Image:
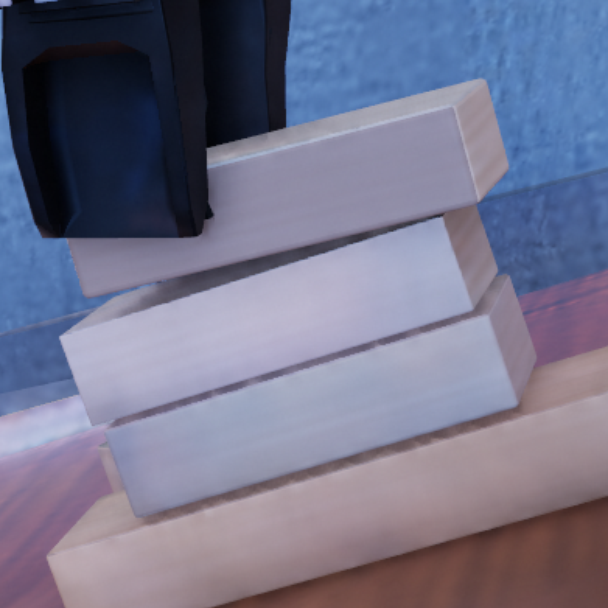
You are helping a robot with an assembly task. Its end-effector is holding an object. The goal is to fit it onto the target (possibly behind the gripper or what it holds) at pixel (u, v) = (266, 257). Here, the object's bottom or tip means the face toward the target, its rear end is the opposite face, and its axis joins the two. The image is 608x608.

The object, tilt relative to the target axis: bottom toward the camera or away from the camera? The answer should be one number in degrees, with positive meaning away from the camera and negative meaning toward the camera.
0.6

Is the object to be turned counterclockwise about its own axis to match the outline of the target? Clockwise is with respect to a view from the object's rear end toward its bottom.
yes

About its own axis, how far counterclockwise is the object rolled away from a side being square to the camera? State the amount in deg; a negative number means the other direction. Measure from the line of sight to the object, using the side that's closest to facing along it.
-15.8

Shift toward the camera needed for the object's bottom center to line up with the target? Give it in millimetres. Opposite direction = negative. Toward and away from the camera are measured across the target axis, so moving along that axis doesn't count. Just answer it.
-4

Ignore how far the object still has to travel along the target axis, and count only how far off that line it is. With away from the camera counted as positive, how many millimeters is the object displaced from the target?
-4 mm

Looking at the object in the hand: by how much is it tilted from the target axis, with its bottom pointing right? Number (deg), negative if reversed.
-3.7

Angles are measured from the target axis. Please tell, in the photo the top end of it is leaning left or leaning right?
right

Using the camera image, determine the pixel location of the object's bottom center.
(300, 234)

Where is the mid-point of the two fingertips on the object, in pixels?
(181, 219)

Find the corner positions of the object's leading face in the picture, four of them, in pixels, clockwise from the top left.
(82, 301), (141, 260), (511, 170), (480, 205)

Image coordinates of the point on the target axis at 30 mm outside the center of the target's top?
(200, 69)

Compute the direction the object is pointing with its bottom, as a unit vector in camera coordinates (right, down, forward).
[0.27, 0.95, 0.16]

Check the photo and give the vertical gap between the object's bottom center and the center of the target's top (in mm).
2 mm

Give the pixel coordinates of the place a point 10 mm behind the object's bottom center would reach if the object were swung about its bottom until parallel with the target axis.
(278, 171)

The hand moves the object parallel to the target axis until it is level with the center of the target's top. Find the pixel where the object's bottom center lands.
(305, 247)
